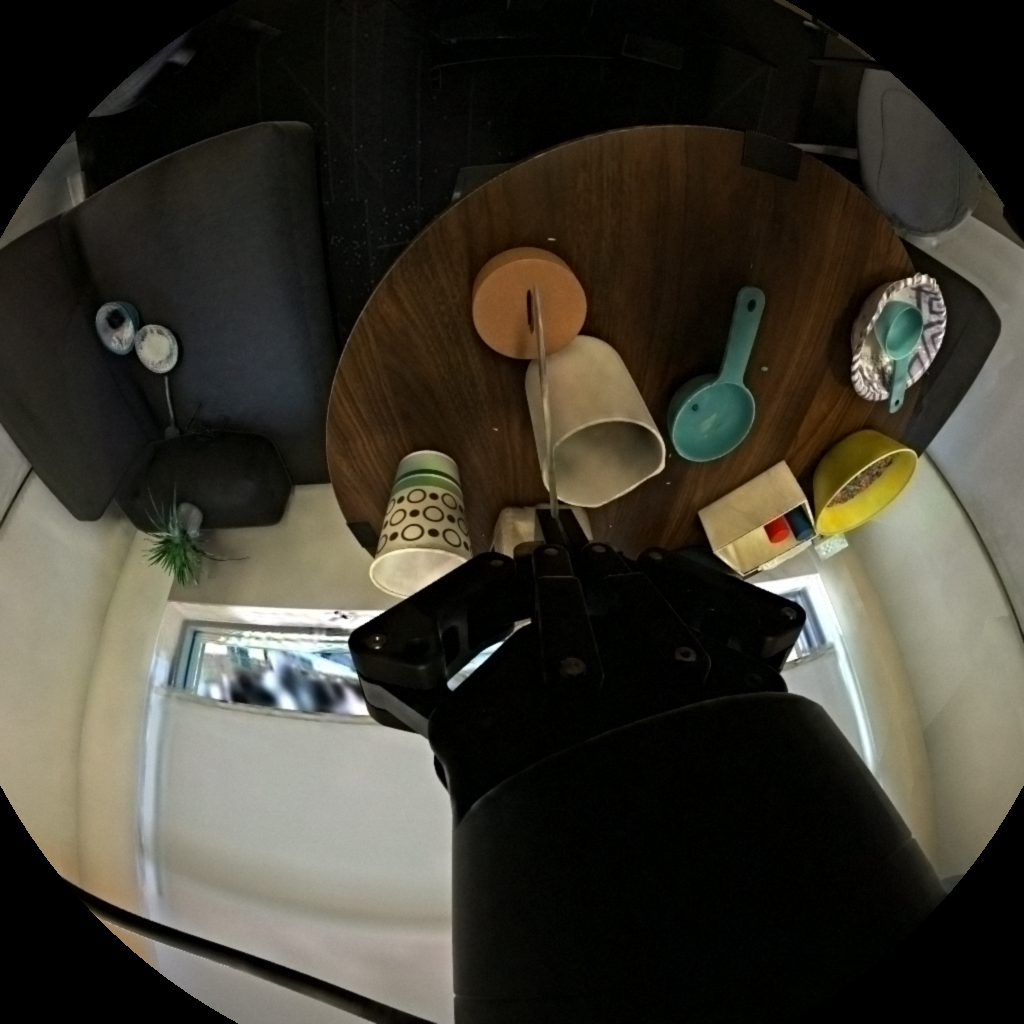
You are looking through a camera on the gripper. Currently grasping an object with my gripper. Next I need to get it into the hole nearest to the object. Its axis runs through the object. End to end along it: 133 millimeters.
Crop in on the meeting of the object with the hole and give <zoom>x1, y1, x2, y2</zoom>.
<zoom>350, 200, 730, 580</zoom>
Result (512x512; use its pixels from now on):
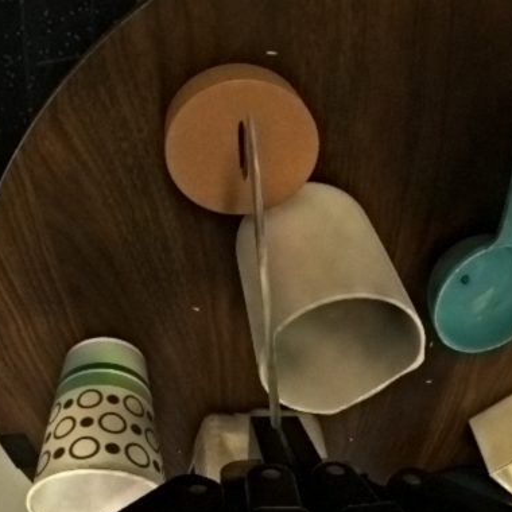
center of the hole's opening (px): [243, 151]
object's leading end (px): [250, 138]
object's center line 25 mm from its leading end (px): [255, 188]
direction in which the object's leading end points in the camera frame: [-0.05, -0.98, 0.21]
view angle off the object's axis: 48°
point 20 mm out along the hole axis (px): [248, 170]
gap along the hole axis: 35.9 mm
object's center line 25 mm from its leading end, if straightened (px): [259, 166]
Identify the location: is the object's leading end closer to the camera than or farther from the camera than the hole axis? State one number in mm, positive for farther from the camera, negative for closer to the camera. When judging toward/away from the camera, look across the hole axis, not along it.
-22.1
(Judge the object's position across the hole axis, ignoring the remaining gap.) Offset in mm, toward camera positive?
22.1 mm
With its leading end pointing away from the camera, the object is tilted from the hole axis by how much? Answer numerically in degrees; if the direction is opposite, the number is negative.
-23
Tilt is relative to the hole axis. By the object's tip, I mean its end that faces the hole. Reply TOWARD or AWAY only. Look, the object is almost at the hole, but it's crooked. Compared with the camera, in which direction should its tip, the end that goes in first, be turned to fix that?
AWAY
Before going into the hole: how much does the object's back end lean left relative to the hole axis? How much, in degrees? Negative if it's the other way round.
9
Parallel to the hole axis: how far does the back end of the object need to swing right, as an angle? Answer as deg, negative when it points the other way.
9
